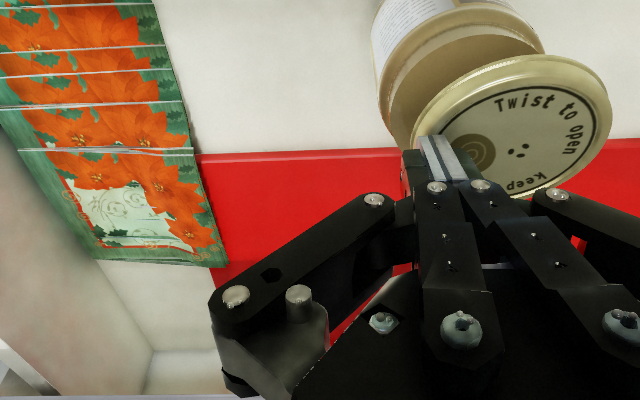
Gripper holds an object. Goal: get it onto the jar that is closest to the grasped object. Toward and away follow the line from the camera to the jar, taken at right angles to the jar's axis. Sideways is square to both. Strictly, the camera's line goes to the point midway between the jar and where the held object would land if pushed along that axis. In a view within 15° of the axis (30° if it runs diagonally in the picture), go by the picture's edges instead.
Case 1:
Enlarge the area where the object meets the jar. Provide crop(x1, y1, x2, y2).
crop(280, 0, 640, 360)
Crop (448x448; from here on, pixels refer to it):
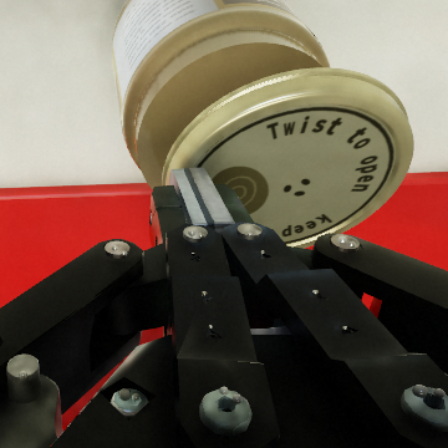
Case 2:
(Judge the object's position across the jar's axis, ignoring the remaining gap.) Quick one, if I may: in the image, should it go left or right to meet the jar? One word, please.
left
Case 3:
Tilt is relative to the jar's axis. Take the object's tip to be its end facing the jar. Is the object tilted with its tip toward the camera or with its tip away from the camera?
It's tilted 8.3° with its tip toward the camera.
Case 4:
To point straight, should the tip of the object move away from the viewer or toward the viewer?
away
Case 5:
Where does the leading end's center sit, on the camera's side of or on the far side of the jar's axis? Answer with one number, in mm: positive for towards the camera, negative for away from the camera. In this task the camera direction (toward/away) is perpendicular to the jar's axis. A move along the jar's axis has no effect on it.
-6
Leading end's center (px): [277, 167]
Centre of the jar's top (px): [235, 139]
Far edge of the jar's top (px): [268, 204]
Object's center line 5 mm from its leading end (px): [281, 178]
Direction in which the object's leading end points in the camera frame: [0.00, -0.79, 0.62]
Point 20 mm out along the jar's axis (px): [250, 173]
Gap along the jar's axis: 15 mm
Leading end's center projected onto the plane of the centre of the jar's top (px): [264, 142]
